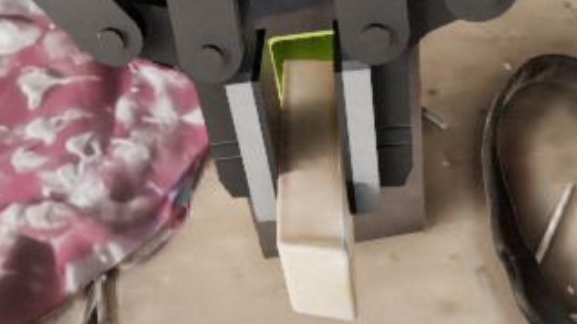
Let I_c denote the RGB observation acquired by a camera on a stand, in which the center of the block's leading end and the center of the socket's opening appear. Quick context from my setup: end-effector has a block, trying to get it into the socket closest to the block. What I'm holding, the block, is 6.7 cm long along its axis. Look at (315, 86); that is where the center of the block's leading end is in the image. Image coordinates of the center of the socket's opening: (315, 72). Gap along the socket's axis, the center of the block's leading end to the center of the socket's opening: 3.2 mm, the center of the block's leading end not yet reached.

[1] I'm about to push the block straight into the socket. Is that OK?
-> Not yet. Tilt the block's tail end 8° right and 10° away from the camera, pivoting on its leading end. Move the block 2 mm toward the camera. Then guide it straight in.
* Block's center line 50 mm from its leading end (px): (312, 224)
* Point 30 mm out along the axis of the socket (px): (337, 158)
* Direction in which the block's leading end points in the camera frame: [0.16, -0.62, 0.77]
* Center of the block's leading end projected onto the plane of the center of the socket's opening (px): (313, 78)
